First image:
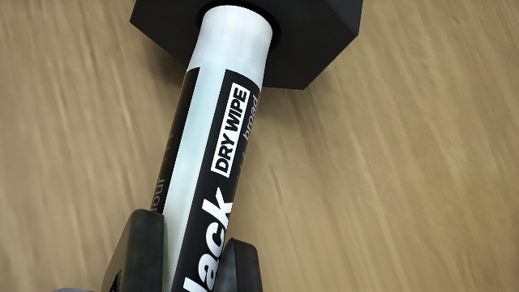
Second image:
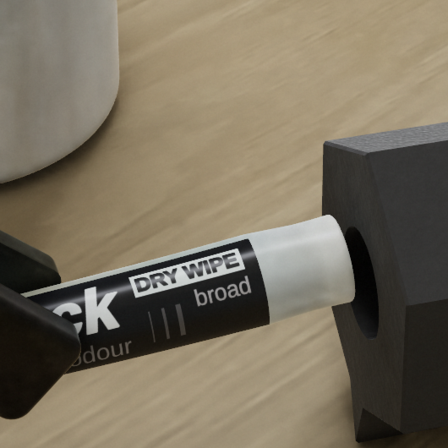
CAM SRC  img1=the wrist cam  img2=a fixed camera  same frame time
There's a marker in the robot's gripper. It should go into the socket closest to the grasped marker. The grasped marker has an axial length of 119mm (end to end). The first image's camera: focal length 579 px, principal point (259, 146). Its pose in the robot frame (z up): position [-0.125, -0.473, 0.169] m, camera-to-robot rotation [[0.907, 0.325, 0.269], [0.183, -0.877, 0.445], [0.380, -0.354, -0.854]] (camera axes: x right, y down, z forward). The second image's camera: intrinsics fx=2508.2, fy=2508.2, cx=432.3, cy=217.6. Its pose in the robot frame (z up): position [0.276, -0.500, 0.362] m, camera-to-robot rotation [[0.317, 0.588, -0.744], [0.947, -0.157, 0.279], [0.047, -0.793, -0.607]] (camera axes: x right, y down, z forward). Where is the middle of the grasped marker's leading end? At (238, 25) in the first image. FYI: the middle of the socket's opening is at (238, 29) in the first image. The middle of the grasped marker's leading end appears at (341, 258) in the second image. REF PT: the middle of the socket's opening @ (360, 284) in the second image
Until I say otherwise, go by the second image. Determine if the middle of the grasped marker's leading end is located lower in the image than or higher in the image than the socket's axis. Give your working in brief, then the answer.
Leading end at (341, 258), socket at (360, 284)
Gap along the axis ≈ 3.7 mm
Pushed straight in, it lands at (359, 255)
Its miss has a component of 28.7 px toward the top of the picture
Scale that way ≈ 4.96 px/mm
Offset = 28.7 / 4.96 = 5.8 mm
Answer: higher
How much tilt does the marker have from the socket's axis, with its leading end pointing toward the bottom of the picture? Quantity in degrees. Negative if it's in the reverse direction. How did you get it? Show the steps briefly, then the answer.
Leading end at (341, 258)
50 mm back along its center line: (99, 319)
If it were straight, that would be at (96, 300)
The difference has a component of 19.7 px toward the bottom of the picture
At about 5.12 px/mm, that's 19.7 / 5.12 = 3.8 mm
Its tail end leans asin(3.8 / 50) = 4° that way, so its leading end points toward the top of the picture
Answer: -4
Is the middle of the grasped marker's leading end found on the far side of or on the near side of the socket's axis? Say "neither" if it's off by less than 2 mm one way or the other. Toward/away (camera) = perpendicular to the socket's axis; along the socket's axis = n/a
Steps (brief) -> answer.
The second image: leading end at (341, 258), socket at (360, 284)
The first image: leading end at (238, 25), socket at (238, 29)
Let g be the gap along the axis, d the offset away from the second image's camera, and s the offset downward in the second image
s ≈ -5.8 mm
In the second image it looks 2.9 mm out along the axis: 0.97 g + 0.25 d = 2.9
In the first image it looks -0.4 mm across the axis (right is positive): -0.88 d + 0.47 s = -0.4
Solving: g = 3.7 mm, d = -2.6 mm
Answer: near side
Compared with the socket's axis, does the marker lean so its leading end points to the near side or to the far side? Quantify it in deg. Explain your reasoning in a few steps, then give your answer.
If it were straight, the marker would be seen about 76° from end-on
It's seen about 78° from end-on
Its tail end leans 78 - 76 = 2° to the far side, so its leading end points to the near side
Answer: near side, 2 degrees
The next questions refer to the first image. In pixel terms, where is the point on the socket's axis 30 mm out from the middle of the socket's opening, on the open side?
(214, 123)
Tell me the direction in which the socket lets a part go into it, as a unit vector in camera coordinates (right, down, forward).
[0.18, -0.88, 0.45]
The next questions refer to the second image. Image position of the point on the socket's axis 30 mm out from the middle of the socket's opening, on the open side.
(216, 309)
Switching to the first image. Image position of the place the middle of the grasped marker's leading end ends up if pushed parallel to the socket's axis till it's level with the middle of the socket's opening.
(240, 14)
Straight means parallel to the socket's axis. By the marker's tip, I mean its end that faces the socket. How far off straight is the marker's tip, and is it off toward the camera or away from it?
5°, toward the camera
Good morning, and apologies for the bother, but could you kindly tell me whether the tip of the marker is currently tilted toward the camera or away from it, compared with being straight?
Toward
